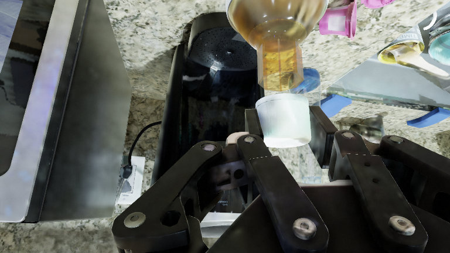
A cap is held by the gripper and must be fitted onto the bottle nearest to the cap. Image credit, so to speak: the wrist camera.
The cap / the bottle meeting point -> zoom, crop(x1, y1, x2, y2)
crop(230, 40, 360, 170)
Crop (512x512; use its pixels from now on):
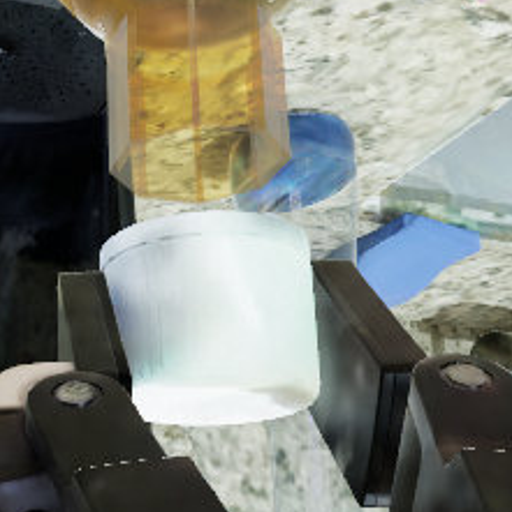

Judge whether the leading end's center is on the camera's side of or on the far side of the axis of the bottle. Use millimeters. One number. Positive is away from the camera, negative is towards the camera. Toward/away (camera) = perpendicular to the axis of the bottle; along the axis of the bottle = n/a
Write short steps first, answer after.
Leading end at (201, 251), bottle at (198, 165)
Gap along the axis ≈ 10.6 mm
Pushed straight on, it lands at (199, 189)
Its miss has a component of 23.7 px away from the camera
Scale that way ≈ 2.92 px/mm
Offset = 23.7 / 2.92 = 8.1 mm
Answer: 8.1

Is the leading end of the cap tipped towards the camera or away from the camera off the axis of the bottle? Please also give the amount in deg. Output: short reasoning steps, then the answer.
Leading end at (201, 251)
20 mm back along its center line: (206, 374)
If it were straight, that would be at (207, 374)
The difference has a component of 0.5 px away from the camera
At about 1.87 px/mm, that's 0.5 / 1.87 = 0.3 mm
Its tail end leans asin(0.3 / 20) = 1° that way, so its leading end points towards the camera
Answer: 1° towards

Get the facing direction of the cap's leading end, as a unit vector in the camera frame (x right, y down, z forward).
[0.03, -0.95, 0.30]
